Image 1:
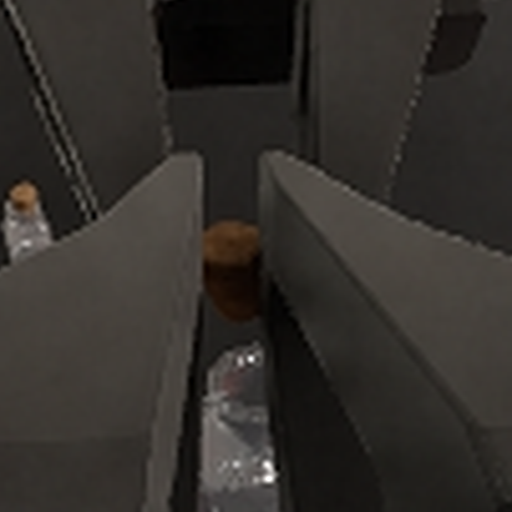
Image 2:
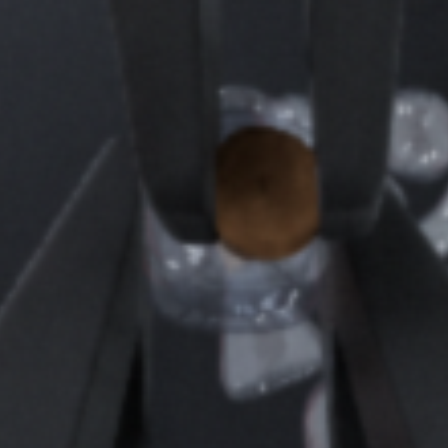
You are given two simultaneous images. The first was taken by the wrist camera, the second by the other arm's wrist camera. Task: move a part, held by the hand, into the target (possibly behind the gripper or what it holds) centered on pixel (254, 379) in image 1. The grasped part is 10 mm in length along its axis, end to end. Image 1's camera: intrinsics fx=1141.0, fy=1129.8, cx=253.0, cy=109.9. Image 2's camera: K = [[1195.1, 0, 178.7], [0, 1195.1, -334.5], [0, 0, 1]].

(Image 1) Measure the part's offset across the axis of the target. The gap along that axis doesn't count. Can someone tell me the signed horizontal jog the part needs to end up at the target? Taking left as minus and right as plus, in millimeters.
+1.1 mm

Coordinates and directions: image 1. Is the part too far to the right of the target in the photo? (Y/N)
N

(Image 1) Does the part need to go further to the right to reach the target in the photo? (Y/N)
Y

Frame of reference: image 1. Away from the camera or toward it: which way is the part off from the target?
away

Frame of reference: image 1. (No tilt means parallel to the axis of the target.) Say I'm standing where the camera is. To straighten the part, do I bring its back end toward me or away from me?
Toward

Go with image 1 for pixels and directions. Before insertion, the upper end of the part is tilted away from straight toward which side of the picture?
Left

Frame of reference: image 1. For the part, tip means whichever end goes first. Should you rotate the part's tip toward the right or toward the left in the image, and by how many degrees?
Toward the left, 7°

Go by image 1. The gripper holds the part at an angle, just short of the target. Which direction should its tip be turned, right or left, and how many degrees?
Left, 7 degrees
